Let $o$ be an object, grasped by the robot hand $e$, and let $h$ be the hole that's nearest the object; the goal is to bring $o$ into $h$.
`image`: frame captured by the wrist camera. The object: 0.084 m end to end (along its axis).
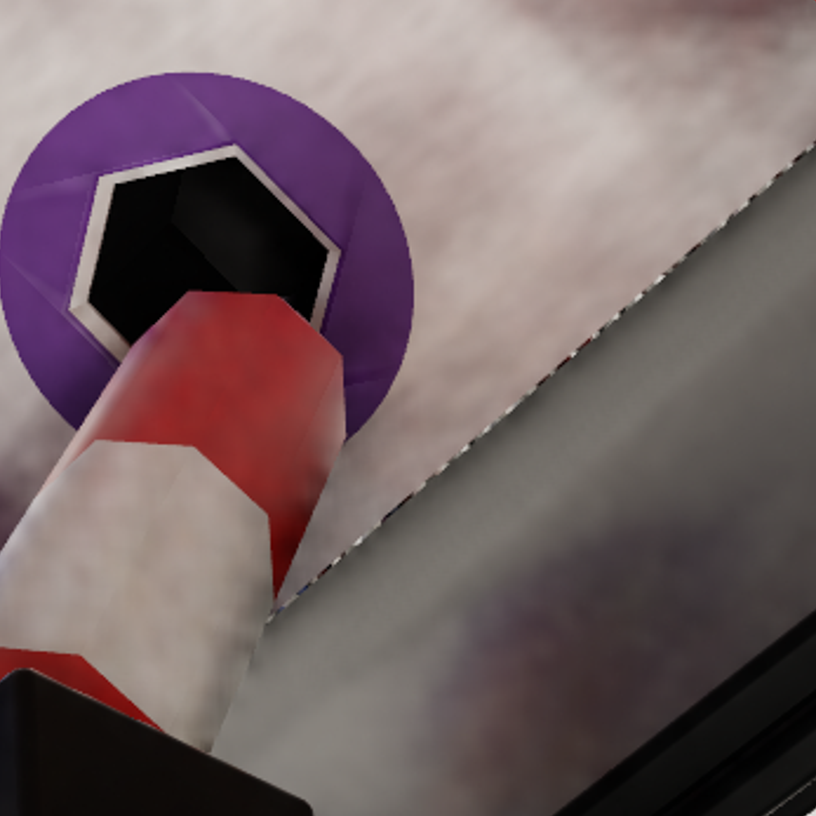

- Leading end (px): (267, 336)
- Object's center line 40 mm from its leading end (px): (118, 616)
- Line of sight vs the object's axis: 29 deg
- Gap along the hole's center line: 1 mm
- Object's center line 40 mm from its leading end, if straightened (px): (118, 531)
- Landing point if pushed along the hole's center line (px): (270, 332)
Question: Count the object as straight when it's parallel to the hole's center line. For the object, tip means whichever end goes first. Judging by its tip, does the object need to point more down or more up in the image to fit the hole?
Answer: down
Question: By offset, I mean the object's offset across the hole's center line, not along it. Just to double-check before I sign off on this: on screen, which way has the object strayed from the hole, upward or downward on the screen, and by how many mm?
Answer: Downward, 3 mm
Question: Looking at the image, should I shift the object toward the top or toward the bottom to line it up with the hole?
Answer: Shift it toward the top of the image.
